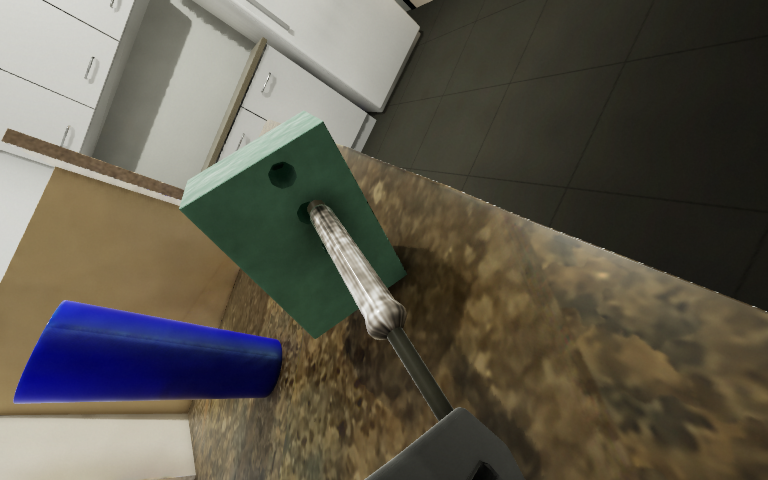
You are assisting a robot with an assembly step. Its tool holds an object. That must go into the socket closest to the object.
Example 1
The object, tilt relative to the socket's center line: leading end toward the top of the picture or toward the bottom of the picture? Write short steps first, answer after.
Leading end at (315, 206)
50 mm back along its center line: (362, 281)
If it were straight, that would be at (352, 261)
The difference has a component of 24.4 px toward the bottom of the picture
At about 2.43 px/mm, that's 24.4 / 2.43 = 10.0 mm
Its rear end leans asin(10.0 / 50) = 12° that way, so its leading end points toward the top of the picture
=> up
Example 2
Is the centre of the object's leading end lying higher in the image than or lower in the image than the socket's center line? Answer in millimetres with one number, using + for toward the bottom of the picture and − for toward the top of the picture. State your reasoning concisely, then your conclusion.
Leading end at (315, 206), socket at (309, 213)
Gap along the axis ≈ 1.1 mm
Pushed straight in, it lands at (314, 205)
Its miss has a component of 6.7 px toward the top of the picture
Scale that way ≈ 2.02 px/mm
Offset = 6.7 / 2.02 = 3.3 mm
=> -3.3
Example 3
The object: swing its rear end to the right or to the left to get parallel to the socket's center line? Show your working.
Leading end at (315, 206)
50 mm back along its center line: (362, 281)
If it were straight, that would be at (352, 261)
The difference has a component of 10.6 px to the right
At about 2.87 px/mm, that's 10.6 / 2.87 = 3.7 mm
Its rear end leans asin(3.7 / 50) = 4° that way, so its leading end points to the left
=> left
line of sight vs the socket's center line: 25°
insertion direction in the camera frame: [-0.42, -0.45, 0.79]
